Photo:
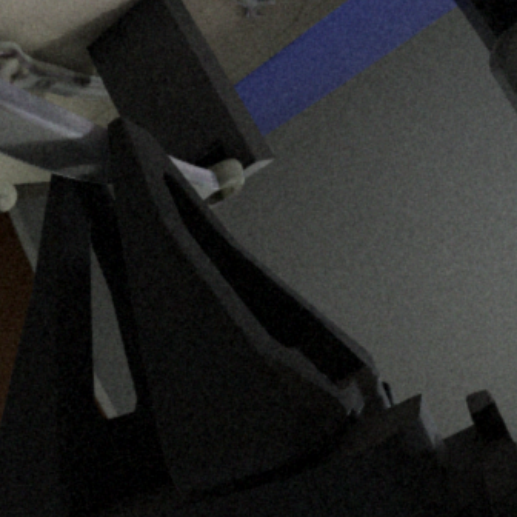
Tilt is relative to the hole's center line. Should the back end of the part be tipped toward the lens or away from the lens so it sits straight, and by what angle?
Away from the lens, 5°
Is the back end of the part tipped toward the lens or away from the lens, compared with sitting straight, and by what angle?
Toward the lens, 5°
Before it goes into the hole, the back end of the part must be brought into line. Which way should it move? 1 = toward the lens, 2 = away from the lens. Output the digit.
2
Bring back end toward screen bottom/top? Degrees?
Toward screen bottom, 13°
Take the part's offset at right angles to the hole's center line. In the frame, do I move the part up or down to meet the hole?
up
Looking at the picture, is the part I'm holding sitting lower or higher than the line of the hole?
lower
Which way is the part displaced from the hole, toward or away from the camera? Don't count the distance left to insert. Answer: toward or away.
toward
